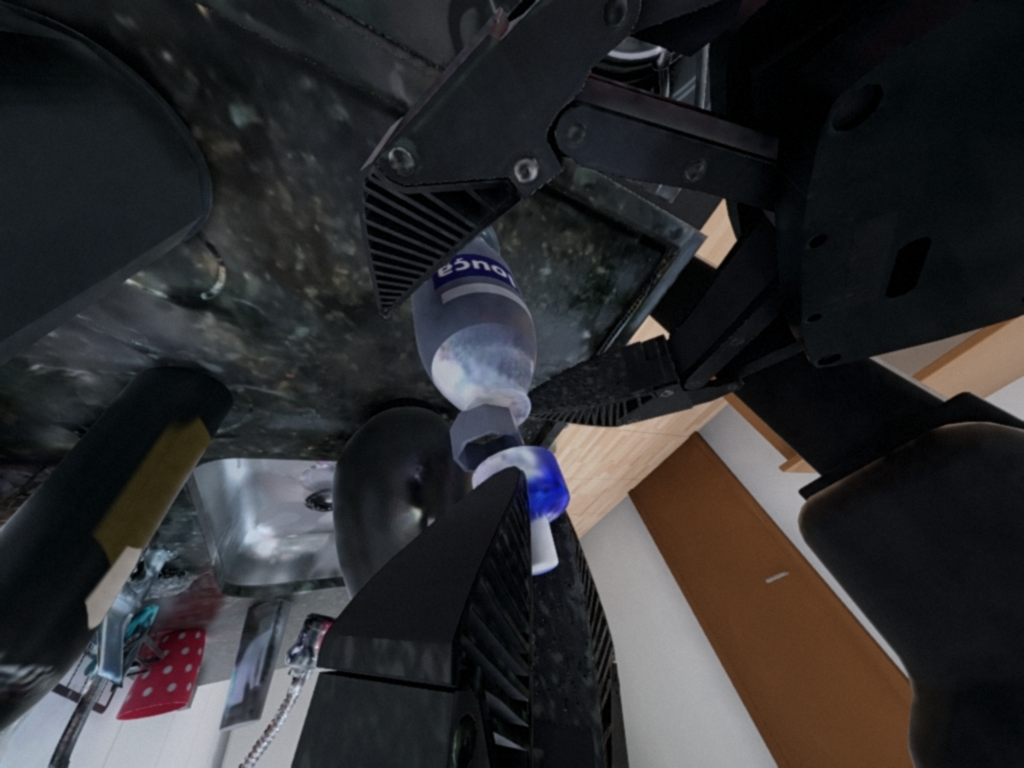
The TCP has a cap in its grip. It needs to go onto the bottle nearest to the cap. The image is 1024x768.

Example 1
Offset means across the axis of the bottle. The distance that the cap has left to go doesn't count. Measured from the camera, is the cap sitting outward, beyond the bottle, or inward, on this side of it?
Outward
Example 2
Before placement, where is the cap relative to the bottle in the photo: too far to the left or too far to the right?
It's too far to the right.
